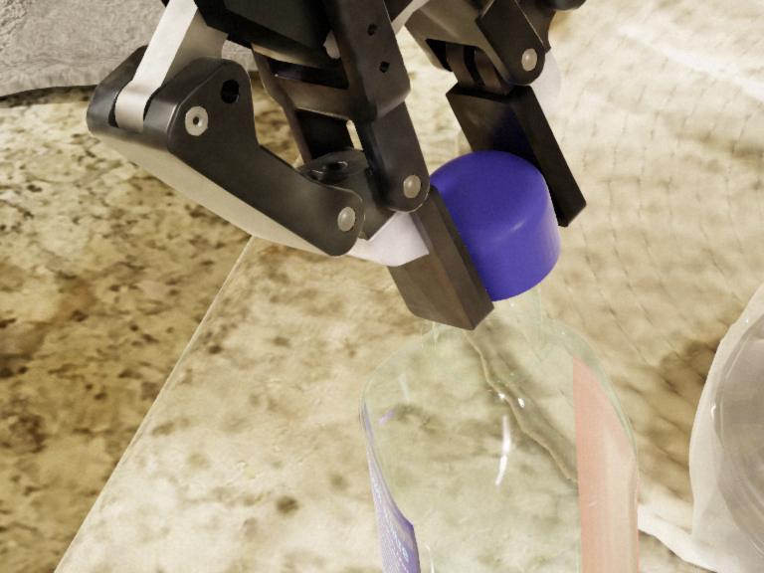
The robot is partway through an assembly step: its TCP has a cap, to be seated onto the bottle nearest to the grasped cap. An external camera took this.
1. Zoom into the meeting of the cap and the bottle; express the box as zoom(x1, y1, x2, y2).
zoom(370, 150, 600, 380)
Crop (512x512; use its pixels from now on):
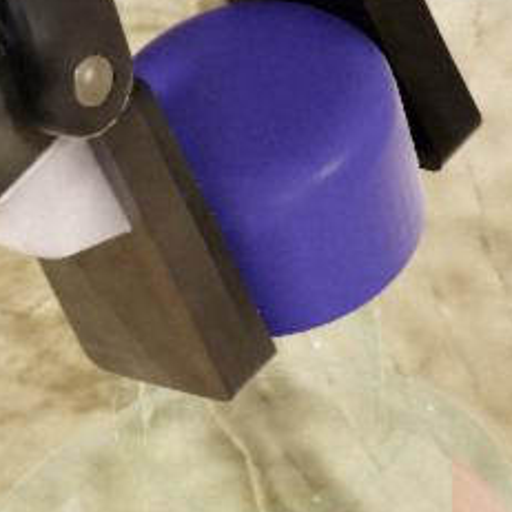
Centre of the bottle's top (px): (255,311)
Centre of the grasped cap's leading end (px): (276,227)
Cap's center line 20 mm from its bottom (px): (239,91)
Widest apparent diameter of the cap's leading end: 306 px
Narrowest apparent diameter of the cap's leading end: 217 px
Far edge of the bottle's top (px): (248,224)
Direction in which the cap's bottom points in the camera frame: [0.21, 0.67, 0.71]
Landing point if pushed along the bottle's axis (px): (281,291)
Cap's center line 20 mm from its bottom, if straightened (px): (264,84)
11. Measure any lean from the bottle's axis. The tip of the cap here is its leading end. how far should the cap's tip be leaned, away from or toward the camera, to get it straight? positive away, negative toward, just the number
-2°
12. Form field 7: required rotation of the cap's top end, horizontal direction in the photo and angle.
Right, 7°
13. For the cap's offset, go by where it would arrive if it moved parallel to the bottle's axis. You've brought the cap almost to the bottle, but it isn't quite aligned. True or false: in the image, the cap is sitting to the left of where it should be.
False
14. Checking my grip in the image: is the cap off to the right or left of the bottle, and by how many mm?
Right, 2.8 mm
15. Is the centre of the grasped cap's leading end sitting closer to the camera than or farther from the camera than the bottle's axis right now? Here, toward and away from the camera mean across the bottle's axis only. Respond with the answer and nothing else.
Farther
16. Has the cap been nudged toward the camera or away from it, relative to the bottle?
Away from it
